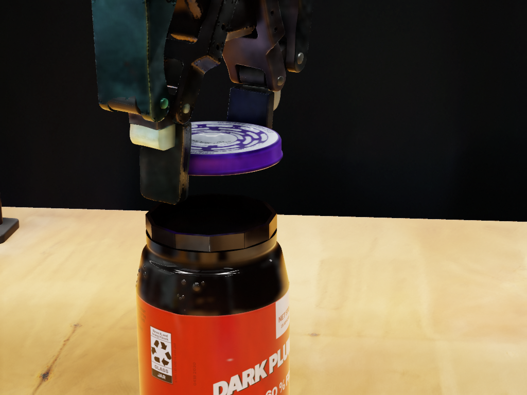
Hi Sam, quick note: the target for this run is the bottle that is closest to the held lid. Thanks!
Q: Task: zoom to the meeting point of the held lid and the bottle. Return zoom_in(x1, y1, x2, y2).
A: zoom_in(100, 90, 310, 300)
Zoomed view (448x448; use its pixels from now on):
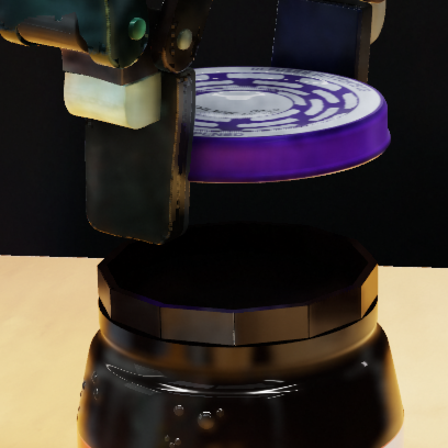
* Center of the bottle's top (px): (239, 263)
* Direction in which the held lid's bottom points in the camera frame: [0.00, 0.95, 0.30]
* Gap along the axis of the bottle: 21.5 mm
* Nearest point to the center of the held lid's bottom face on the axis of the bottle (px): (237, 166)
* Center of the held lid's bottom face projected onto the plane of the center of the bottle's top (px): (240, 234)
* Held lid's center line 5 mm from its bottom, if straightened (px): (238, 119)

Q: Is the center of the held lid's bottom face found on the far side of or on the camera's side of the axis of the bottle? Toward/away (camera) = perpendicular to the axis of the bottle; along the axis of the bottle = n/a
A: Far side

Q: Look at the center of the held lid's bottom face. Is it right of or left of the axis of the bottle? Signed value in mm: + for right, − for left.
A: 0.3

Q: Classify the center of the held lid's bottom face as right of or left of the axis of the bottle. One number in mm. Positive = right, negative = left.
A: 0.3
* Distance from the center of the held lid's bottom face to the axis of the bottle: 19.8 mm
